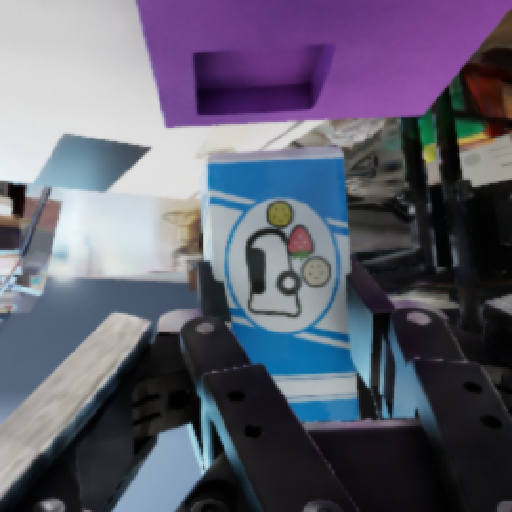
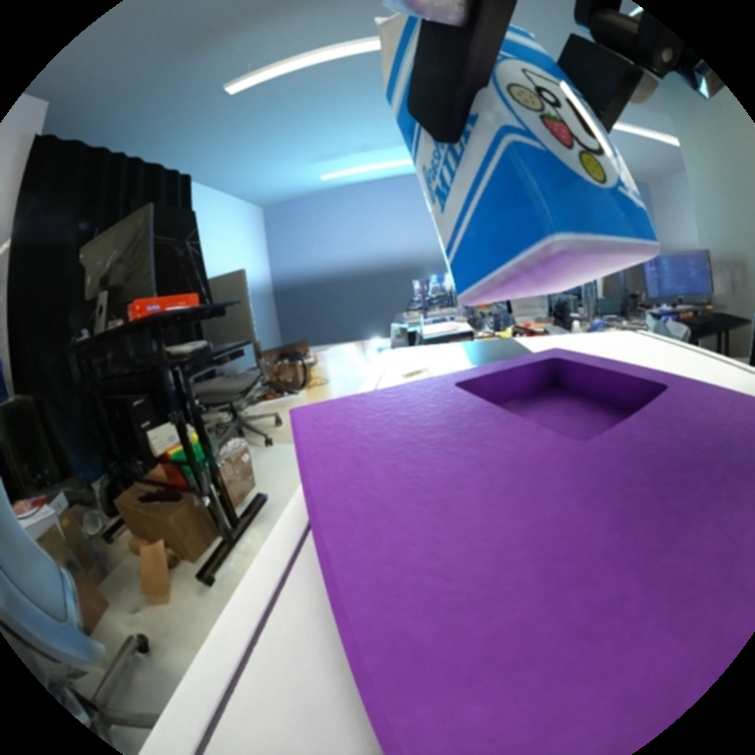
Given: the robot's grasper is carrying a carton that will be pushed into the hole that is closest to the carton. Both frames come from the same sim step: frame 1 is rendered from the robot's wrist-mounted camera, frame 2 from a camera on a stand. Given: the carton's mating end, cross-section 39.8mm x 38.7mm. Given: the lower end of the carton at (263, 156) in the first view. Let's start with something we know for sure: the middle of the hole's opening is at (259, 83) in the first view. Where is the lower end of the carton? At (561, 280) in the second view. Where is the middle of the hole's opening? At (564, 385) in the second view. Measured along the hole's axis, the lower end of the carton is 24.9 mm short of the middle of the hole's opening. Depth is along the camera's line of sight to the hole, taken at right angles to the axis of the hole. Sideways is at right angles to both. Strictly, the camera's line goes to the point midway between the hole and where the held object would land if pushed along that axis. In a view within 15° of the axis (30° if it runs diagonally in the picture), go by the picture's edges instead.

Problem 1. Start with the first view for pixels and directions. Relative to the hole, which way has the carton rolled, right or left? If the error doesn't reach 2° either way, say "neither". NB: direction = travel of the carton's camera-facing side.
right
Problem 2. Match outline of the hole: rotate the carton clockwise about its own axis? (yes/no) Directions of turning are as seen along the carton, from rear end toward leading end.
no
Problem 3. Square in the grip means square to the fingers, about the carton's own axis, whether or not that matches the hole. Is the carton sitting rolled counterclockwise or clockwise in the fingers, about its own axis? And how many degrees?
clockwise, 1°
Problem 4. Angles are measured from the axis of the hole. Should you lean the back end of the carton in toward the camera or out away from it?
toward
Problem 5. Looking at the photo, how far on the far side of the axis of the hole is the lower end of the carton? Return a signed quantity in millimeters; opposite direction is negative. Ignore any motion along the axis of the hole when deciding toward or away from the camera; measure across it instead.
+0.3
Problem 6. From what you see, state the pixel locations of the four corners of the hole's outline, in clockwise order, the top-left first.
(190, 51), (339, 42), (314, 109), (196, 116)
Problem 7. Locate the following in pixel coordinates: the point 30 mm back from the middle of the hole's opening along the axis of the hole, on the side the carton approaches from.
(264, 171)
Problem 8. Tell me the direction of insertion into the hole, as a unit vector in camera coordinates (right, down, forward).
[-0.01, -0.97, 0.25]
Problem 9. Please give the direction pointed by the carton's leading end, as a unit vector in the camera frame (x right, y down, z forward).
[-0.06, -1.00, -0.01]
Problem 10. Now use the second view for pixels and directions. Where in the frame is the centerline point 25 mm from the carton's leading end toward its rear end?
(526, 185)
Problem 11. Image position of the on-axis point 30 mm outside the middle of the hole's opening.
(560, 257)
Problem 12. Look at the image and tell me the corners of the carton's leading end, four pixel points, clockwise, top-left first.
(458, 309), (561, 253), (664, 255), (561, 292)
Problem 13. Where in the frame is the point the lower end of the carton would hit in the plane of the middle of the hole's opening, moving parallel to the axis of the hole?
(563, 385)
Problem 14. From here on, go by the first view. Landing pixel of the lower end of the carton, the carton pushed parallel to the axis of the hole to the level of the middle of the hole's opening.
(258, 84)
